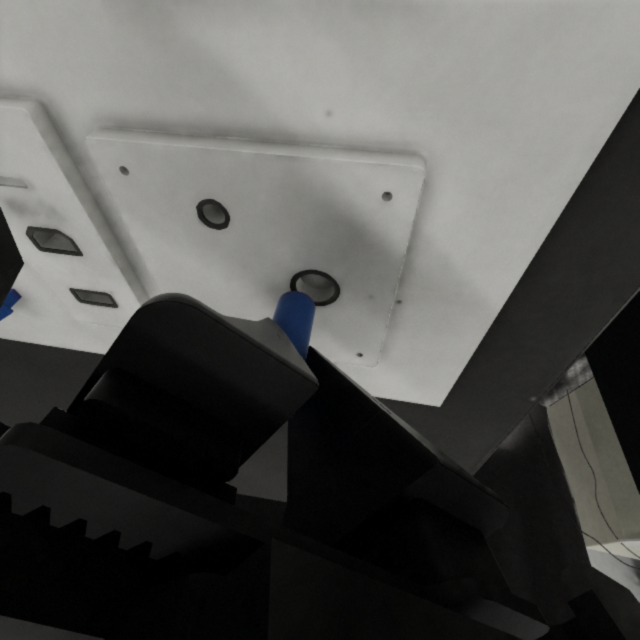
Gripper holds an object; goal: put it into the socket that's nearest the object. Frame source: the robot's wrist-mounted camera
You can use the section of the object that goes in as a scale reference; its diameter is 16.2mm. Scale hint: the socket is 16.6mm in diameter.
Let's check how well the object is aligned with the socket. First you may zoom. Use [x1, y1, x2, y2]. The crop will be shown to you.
[250, 230, 370, 350]
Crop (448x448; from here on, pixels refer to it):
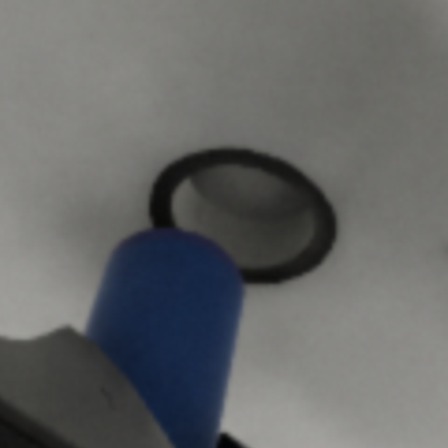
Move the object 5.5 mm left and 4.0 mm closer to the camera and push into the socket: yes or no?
No. That move goes the wrong way. Tilt the object's rear end 10° farther from the camera, pivoting on its leading end. Move the object 5.5 mm right and 4.0 mm closer to the camera. Then guide it straight in.
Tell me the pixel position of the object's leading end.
(175, 283)
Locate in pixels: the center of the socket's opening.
(242, 219)
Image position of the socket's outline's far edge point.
(228, 266)
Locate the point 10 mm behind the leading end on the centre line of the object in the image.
(159, 340)
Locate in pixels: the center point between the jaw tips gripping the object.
(143, 420)
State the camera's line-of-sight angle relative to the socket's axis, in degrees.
46
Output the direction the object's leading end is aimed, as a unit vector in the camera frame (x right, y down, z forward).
[0.11, -0.64, 0.76]
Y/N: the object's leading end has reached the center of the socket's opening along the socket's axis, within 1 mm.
No
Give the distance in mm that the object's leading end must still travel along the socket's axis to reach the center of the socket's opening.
8.4 mm
